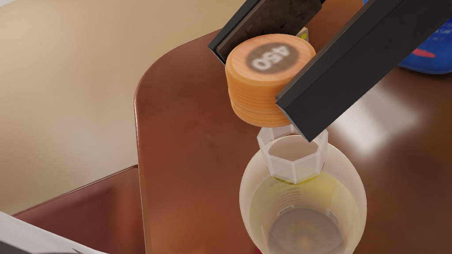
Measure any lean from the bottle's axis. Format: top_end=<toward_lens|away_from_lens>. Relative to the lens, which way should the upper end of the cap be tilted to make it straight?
top_end=toward_lens
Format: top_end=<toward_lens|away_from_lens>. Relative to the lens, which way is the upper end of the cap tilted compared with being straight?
top_end=away_from_lens
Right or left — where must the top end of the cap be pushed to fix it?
It must be pushed to the left.
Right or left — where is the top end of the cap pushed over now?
It is pushed over to the right.
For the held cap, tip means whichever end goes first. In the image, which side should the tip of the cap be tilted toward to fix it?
Right
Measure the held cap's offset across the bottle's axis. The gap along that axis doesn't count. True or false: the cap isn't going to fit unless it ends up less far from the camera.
True
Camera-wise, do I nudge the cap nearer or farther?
nearer
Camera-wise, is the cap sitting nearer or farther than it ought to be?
farther
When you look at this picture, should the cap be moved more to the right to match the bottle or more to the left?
right
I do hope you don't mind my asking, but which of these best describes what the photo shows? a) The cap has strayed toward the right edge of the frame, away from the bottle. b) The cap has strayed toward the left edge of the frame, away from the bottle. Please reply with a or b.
b
